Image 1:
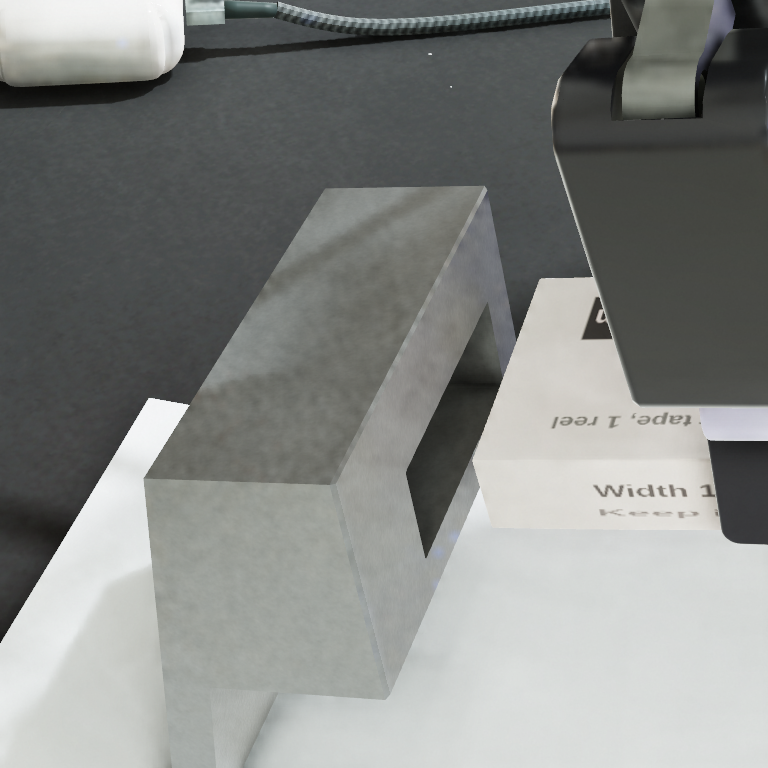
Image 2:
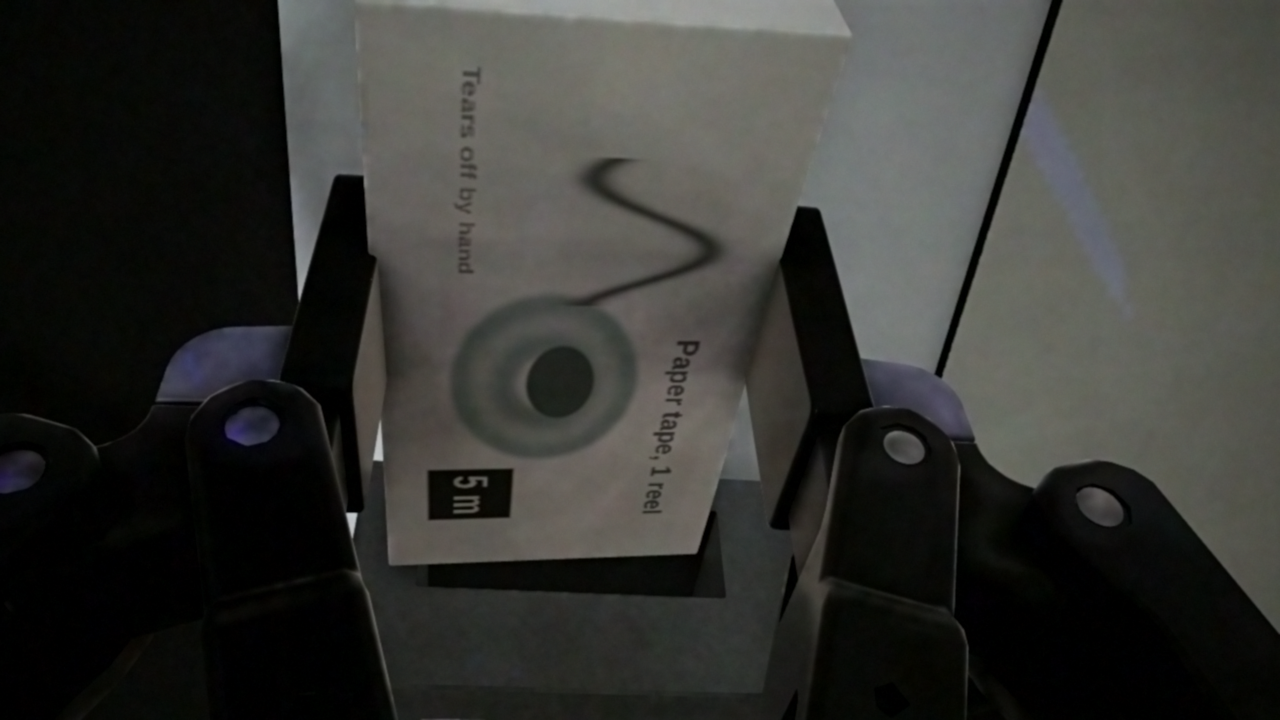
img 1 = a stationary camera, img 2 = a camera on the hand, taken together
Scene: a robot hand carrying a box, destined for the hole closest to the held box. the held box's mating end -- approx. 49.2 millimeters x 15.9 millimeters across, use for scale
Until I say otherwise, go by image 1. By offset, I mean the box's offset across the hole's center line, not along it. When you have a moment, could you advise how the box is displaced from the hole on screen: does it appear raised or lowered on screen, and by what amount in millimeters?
Raised, 4.8 mm
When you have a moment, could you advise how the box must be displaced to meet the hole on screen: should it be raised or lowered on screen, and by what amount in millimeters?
Lowered, 4.8 mm
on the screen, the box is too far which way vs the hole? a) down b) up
b
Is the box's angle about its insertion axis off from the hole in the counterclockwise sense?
Yes.
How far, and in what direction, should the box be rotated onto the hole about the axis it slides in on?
6 degrees clockwise
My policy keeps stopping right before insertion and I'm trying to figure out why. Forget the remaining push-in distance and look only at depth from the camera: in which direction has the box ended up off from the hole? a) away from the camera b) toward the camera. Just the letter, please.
a
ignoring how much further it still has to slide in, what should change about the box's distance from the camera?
make it closer
